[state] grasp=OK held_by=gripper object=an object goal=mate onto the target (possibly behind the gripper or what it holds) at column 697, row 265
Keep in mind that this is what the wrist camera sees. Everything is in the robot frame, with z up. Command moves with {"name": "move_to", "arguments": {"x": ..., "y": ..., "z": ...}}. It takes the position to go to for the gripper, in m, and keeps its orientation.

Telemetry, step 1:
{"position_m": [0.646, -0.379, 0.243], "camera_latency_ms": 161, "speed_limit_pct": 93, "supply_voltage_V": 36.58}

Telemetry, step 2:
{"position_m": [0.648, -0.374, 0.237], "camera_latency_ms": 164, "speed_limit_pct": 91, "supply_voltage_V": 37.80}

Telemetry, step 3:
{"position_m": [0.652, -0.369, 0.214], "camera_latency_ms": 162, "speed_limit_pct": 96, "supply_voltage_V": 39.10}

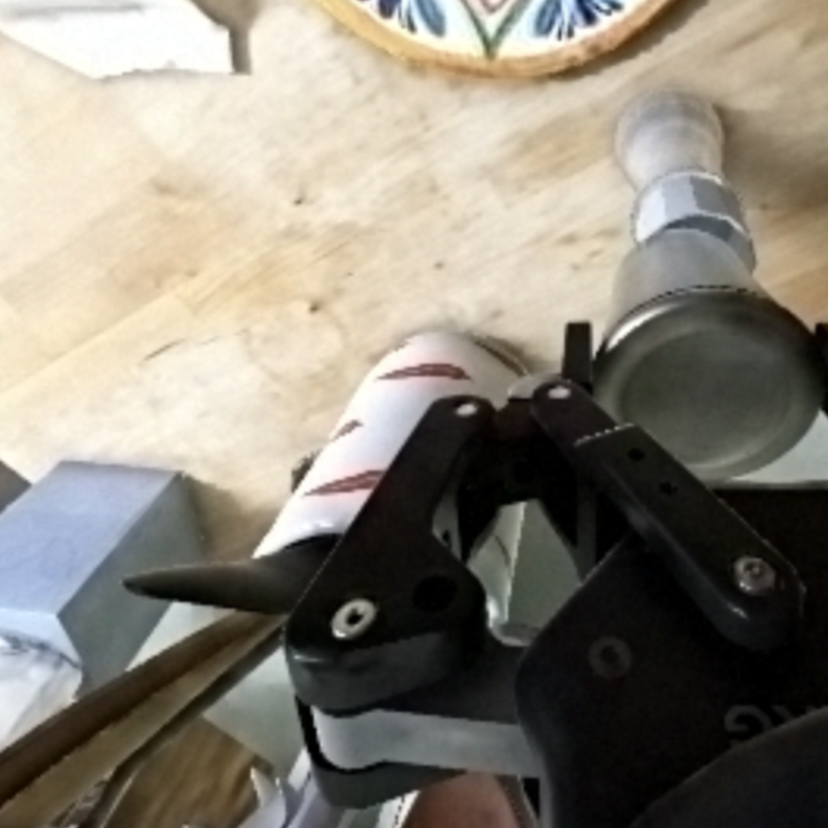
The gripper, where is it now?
[0.652, -0.369, 0.214]
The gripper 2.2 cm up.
{"name": "move_to", "arguments": {"x": 0.652, "y": -0.369, "z": 0.236}}
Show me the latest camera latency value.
162 ms
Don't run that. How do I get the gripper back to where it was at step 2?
{"name": "move_to", "arguments": {"x": 0.648, "y": -0.374, "z": 0.237}}
